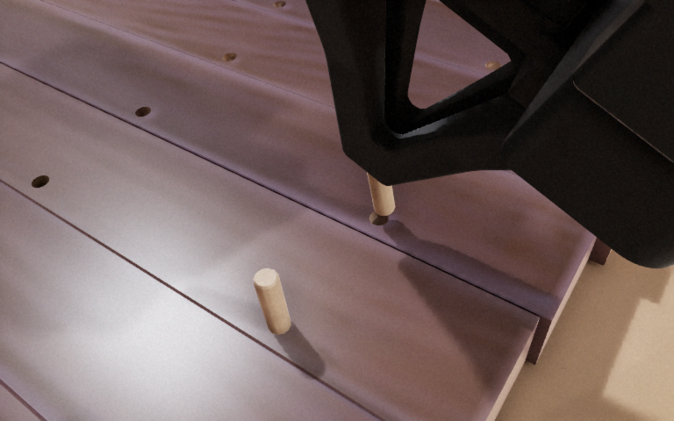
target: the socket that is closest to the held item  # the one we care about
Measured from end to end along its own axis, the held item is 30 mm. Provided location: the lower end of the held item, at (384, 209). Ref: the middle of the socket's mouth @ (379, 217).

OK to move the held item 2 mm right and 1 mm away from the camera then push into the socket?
Not yet. That move goes the wrong way. Swing the held item's upper end 5.9° right and 2.6° toward the camera, pivoting on its leading end. Shift the held item 2 mm left and 1 mm away from the camera. Then push it straight in.
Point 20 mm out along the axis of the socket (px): (376, 164)
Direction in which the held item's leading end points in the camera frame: [0.18, 0.69, 0.70]
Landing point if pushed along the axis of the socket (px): (385, 219)
